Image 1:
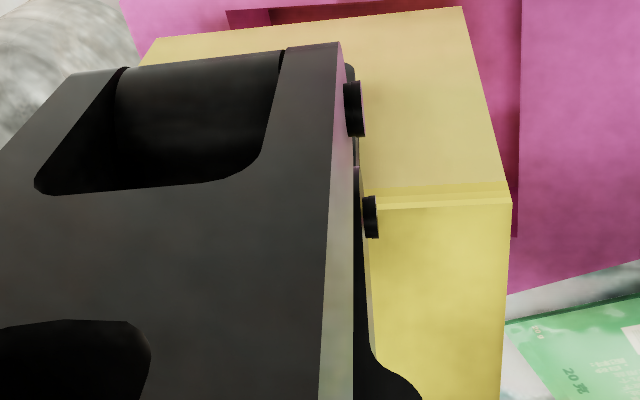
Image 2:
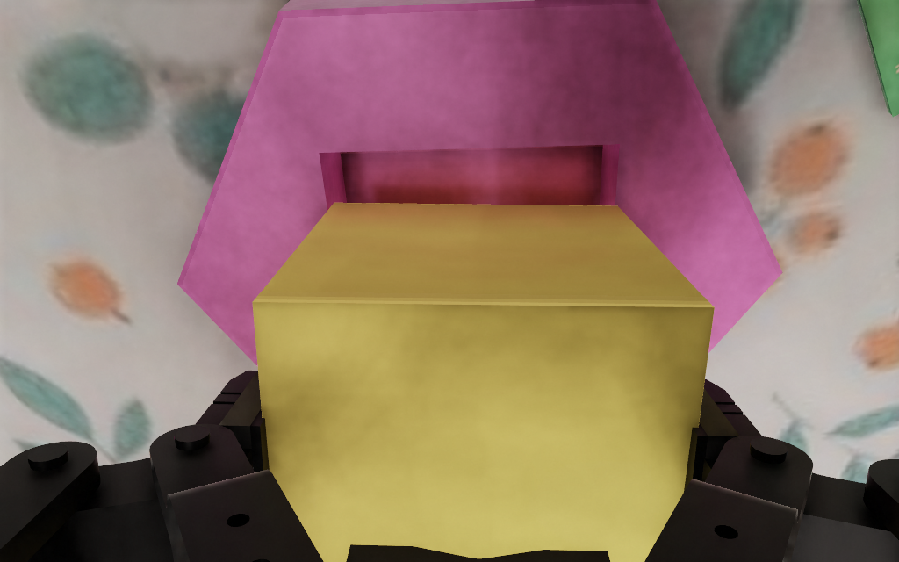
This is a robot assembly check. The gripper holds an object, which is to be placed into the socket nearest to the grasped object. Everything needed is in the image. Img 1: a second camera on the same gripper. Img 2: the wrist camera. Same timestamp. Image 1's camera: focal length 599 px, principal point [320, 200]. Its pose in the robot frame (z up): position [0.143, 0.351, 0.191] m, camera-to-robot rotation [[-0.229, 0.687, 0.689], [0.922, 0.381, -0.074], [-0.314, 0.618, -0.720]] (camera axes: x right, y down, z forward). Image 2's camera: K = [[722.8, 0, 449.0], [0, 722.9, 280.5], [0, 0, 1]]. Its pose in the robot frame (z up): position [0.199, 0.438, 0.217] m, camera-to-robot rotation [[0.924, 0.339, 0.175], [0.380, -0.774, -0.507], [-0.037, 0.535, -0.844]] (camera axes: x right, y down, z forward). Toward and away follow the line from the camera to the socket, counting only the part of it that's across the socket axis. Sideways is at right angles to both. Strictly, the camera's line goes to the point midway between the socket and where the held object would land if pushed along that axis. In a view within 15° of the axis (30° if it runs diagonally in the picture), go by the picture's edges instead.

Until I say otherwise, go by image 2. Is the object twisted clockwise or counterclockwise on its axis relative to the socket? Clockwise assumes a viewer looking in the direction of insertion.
clockwise
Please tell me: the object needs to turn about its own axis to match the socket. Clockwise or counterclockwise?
counterclockwise
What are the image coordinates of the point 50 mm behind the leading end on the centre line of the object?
[474, 443]
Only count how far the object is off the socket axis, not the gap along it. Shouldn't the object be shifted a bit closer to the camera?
Yes
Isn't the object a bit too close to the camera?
No
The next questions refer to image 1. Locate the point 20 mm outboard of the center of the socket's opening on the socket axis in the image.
[358, 174]
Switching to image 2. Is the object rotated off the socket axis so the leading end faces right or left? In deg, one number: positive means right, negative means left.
-0.4
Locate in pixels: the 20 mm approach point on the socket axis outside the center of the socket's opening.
[472, 324]
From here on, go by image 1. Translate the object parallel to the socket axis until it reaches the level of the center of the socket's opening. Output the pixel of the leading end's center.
[334, 130]
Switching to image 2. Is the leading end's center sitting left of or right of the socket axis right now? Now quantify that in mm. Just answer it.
right, 0.6 mm
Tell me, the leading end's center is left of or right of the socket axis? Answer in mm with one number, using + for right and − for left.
0.6
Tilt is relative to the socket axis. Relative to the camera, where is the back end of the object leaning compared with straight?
Toward the camera
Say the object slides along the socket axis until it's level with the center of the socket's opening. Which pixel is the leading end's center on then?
[474, 319]
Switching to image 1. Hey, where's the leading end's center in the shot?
[324, 148]
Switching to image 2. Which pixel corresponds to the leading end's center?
[474, 339]
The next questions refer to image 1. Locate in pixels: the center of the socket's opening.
[378, 130]
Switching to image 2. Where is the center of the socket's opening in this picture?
[472, 279]
